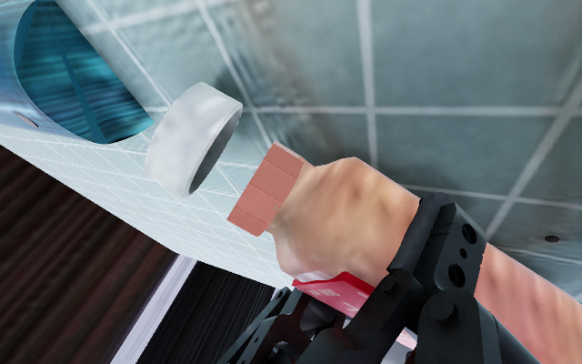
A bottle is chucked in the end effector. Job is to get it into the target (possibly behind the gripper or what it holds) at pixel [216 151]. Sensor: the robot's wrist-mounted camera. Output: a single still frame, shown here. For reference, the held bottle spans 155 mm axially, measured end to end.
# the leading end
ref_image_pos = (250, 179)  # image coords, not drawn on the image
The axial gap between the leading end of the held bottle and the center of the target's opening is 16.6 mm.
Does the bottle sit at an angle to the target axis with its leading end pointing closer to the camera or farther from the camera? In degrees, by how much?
farther, 1.3°

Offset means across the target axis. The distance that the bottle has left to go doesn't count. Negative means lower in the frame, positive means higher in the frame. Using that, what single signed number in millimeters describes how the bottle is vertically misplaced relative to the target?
-2.6 mm

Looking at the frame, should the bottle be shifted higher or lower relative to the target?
Higher

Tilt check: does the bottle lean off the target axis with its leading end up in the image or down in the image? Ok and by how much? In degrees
up, 0.5°

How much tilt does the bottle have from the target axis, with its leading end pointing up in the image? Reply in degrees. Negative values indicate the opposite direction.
0.5

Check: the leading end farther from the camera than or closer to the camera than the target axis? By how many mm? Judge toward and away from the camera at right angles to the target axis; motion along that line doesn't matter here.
Unclear from this view: probably between 5.0 mm closer and 7.0 mm farther. I'd look again from closer, or from another side.
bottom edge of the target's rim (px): (190, 194)
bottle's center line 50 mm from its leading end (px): (354, 241)
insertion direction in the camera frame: [-0.85, -0.50, -0.17]
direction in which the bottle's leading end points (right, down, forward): [-0.84, -0.51, -0.15]
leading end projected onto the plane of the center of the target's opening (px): (211, 157)
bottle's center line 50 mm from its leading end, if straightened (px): (353, 239)
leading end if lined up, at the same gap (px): (253, 173)
